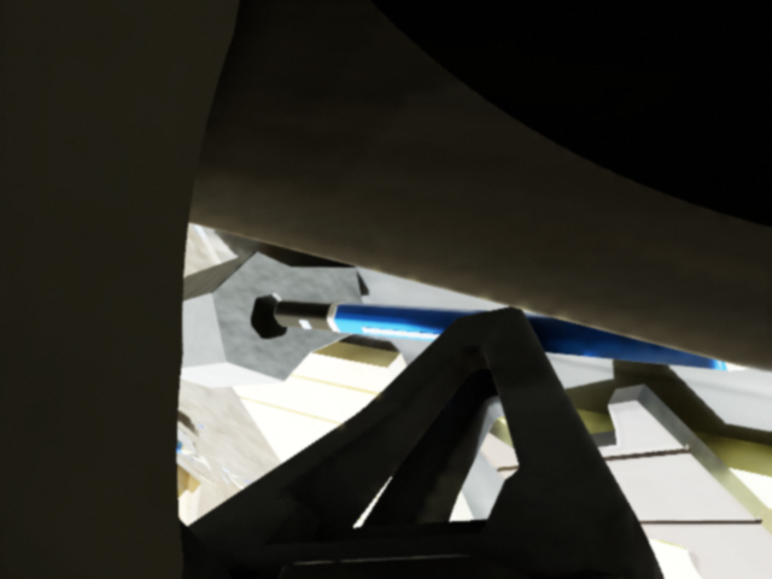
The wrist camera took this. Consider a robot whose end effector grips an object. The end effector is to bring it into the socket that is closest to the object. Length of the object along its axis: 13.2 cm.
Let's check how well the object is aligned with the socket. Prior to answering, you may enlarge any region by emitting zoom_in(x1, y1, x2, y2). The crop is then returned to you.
zoom_in(220, 230, 380, 390)
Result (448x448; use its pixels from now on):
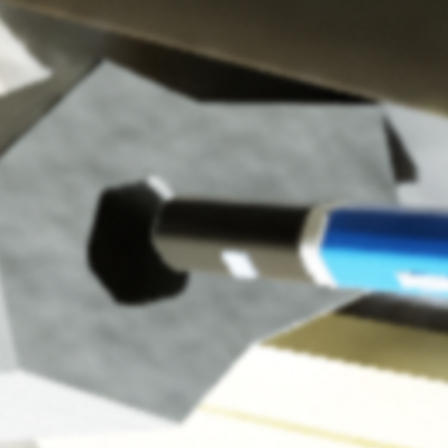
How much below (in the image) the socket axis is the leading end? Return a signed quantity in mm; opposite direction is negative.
-0.6
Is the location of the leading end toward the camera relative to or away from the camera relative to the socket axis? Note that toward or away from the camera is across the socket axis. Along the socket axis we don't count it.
toward
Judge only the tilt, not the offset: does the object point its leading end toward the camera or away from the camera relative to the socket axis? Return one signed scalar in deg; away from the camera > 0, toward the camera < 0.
-6.4
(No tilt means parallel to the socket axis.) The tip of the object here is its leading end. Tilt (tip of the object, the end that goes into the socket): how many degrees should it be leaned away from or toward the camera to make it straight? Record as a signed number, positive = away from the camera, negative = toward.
6.4°
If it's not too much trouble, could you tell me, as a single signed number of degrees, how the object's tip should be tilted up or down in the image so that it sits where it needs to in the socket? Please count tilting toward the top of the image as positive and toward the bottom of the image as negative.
-10.4°
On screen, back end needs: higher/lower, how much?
Higher, 10.4°
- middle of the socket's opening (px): x=142, y=242
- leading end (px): x=174, y=230
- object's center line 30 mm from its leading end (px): x=384, y=247
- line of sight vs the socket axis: 30.5 degrees
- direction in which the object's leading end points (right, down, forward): [-0.73, -0.03, 0.68]
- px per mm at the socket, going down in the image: 9.6
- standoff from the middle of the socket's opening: 9.2 mm
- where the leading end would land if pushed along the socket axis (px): x=128, y=240
